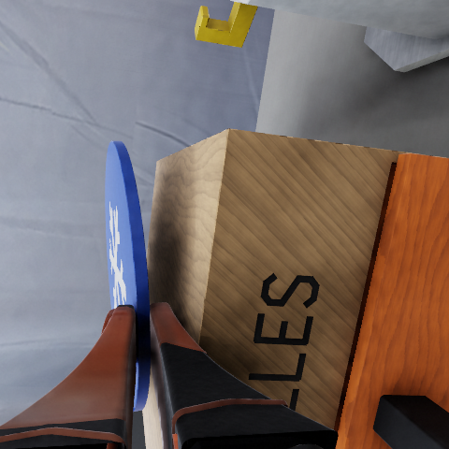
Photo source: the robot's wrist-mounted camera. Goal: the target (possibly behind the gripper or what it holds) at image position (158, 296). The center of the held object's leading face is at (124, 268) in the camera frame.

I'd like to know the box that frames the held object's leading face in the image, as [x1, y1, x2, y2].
[111, 141, 150, 409]
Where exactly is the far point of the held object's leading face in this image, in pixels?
(114, 272)
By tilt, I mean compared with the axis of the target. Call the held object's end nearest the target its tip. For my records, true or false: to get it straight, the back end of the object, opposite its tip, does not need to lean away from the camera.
False
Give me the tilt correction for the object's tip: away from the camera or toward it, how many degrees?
Toward the camera, 4°
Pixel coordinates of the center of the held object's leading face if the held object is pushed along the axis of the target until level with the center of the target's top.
(160, 270)
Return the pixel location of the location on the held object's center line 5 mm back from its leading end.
(115, 268)
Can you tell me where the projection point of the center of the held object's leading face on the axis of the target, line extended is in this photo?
(121, 294)
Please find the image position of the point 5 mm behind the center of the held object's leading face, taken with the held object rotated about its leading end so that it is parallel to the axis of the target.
(115, 267)
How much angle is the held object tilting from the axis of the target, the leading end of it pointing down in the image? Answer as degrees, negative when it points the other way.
-9
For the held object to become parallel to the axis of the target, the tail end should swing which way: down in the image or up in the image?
Up
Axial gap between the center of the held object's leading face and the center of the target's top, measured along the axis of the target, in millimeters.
22 mm
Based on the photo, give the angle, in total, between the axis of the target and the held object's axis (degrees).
10°
